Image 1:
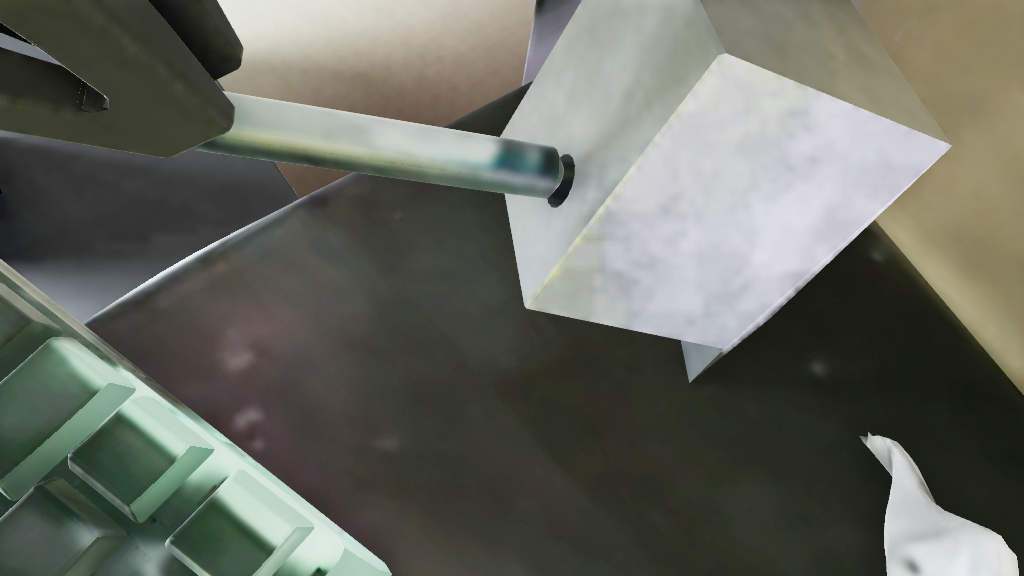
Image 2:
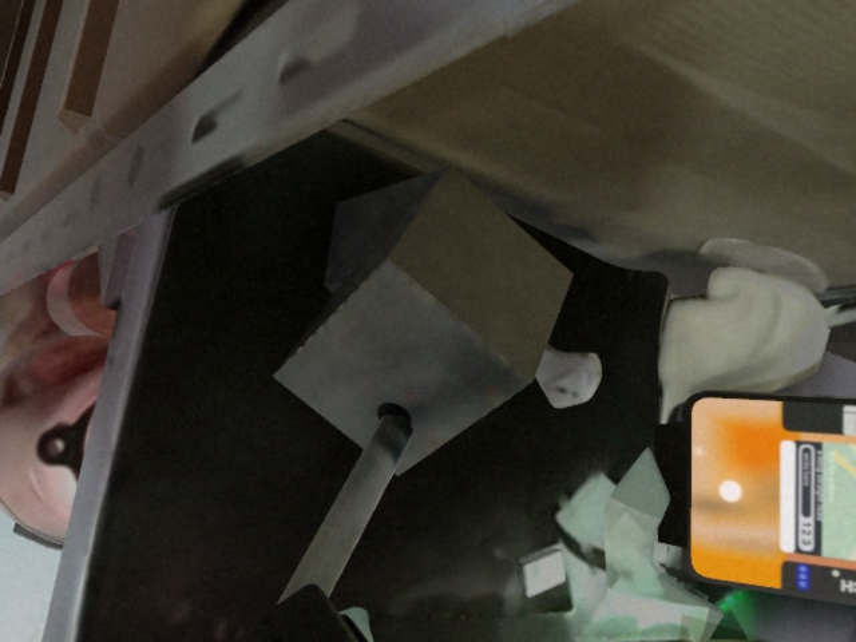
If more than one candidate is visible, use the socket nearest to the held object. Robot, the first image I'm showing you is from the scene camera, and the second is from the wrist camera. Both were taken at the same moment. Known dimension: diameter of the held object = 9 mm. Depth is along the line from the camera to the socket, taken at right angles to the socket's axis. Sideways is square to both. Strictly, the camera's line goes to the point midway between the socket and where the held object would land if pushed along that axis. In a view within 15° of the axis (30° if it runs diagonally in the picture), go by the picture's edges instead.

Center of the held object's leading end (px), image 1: [558, 174]
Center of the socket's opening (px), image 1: [560, 180]
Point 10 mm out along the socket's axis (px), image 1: [510, 166]
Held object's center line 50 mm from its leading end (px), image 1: [256, 128]
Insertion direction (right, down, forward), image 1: [0.89, 0.19, 0.42]
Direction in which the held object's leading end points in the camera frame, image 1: [0.93, 0.09, 0.36]
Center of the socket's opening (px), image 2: [394, 416]
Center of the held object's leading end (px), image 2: [400, 421]
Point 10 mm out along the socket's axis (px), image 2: [379, 443]
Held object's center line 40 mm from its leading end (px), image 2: [329, 551]
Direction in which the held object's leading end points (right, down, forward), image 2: [0.38, -0.66, 0.64]
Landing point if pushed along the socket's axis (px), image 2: [403, 416]
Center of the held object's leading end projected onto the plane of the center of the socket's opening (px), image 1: [568, 177]
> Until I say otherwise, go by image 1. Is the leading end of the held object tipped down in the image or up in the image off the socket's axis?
Up
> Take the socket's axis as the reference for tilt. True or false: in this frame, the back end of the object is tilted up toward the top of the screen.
False
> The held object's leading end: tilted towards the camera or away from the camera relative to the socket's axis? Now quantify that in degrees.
Towards, 3°
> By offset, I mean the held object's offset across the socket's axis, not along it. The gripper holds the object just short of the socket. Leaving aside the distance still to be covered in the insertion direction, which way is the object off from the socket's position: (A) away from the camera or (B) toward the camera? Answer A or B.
B
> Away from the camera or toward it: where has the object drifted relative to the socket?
Toward it
